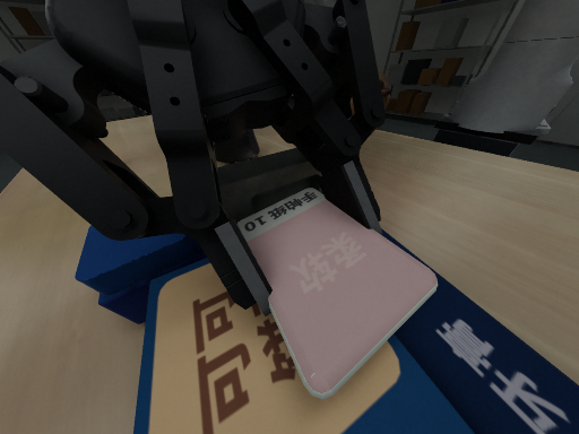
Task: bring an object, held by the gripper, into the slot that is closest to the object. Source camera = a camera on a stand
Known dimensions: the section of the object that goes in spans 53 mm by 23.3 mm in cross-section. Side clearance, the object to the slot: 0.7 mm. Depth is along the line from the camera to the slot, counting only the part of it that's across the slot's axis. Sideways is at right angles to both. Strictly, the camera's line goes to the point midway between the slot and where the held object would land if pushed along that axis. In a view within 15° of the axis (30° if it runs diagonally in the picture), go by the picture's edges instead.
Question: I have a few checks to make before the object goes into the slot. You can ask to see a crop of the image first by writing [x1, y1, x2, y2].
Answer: [130, 100, 450, 420]
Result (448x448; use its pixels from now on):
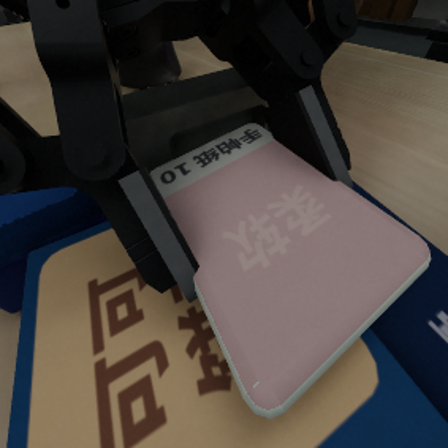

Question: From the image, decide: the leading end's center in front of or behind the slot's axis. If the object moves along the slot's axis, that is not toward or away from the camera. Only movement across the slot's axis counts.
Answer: In front

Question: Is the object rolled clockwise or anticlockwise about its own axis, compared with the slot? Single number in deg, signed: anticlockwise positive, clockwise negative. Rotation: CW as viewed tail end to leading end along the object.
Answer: 7

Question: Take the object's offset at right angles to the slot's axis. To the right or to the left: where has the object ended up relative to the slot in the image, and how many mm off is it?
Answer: To the left, 12.6 mm

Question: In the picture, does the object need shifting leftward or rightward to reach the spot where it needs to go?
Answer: It needs shifting rightward.

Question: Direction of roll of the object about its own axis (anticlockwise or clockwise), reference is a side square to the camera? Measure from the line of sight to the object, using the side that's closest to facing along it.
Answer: Clockwise

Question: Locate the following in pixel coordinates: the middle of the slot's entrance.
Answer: (222, 138)

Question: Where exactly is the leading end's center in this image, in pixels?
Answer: (206, 160)

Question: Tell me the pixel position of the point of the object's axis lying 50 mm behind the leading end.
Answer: (280, 253)

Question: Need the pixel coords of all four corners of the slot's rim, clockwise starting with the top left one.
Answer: (167, 135), (267, 102), (263, 140), (176, 175)

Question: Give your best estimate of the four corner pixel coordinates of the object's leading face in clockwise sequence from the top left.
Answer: (146, 170), (251, 119), (253, 153), (163, 200)

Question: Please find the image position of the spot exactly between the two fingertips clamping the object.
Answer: (260, 221)

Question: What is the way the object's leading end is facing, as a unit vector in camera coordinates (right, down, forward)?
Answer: [-0.50, -0.58, 0.64]

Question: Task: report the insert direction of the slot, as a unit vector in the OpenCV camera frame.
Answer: [-0.50, -0.57, 0.65]

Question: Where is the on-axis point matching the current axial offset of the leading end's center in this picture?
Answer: (236, 152)

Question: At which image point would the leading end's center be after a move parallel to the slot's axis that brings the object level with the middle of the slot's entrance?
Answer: (194, 145)

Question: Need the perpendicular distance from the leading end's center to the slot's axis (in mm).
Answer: 15.8 mm
